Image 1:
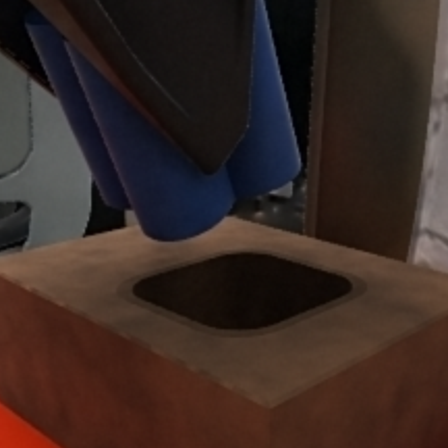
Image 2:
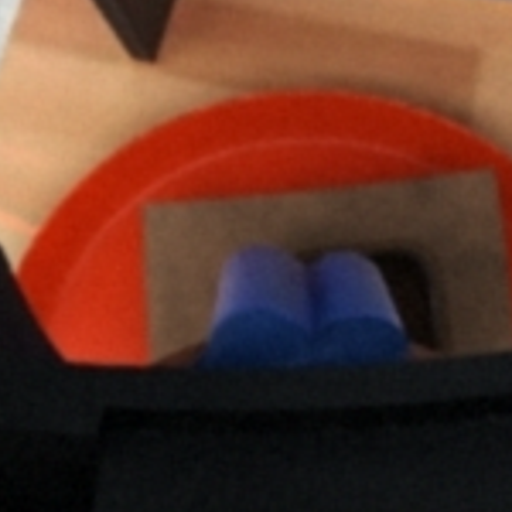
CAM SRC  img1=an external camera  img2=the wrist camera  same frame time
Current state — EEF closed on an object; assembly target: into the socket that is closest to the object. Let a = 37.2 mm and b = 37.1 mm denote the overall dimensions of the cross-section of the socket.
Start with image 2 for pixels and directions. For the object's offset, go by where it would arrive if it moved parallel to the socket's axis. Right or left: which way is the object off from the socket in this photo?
It's off to the left.
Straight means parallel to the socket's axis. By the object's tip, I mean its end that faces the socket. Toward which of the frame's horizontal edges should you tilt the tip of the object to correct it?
Toward the bottom edge
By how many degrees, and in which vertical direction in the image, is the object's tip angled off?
22° up
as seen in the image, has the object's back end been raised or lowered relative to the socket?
it's been lowered.
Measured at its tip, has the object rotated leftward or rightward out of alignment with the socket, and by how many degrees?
Leftward, 6°
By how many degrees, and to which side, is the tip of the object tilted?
6° to the left
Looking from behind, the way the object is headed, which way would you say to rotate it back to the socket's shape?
Counterclockwise.
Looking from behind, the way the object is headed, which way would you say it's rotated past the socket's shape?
Clockwise.
